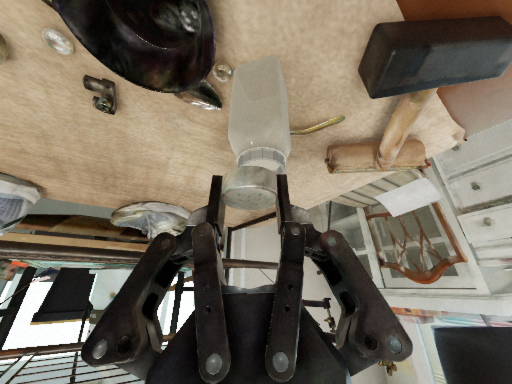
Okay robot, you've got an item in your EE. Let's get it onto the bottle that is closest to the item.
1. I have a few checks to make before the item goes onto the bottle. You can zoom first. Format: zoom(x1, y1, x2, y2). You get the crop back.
zoom(190, 140, 320, 270)
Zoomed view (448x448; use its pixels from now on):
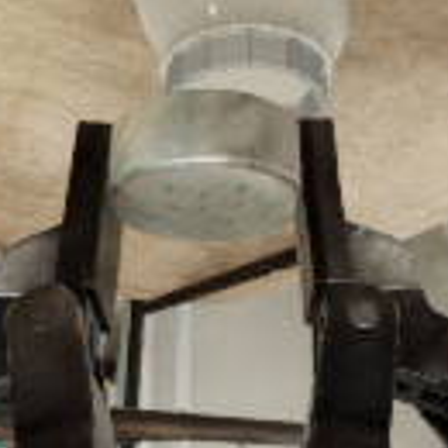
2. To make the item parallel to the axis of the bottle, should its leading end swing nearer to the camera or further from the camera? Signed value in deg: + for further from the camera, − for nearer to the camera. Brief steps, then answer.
If it were straight, the item would be seen about 61° from end-on
It's seen about 59° from end-on
Its back end leans 61 - 59 = 2° nearer to the camera, so its leading end points further from the camera
Final answer: -2
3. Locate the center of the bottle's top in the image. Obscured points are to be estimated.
[246, 109]
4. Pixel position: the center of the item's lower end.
[206, 140]
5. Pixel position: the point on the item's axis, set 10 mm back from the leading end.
[206, 182]
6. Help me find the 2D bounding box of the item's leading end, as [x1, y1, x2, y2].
[109, 85, 303, 184]
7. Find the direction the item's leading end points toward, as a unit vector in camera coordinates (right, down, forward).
[-0.02, -0.88, 0.47]
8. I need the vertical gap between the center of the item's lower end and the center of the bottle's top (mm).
7.9
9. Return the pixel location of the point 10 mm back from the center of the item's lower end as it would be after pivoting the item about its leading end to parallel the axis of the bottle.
[205, 183]
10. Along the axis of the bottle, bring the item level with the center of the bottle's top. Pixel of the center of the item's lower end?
[206, 108]
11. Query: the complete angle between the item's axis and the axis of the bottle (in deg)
2
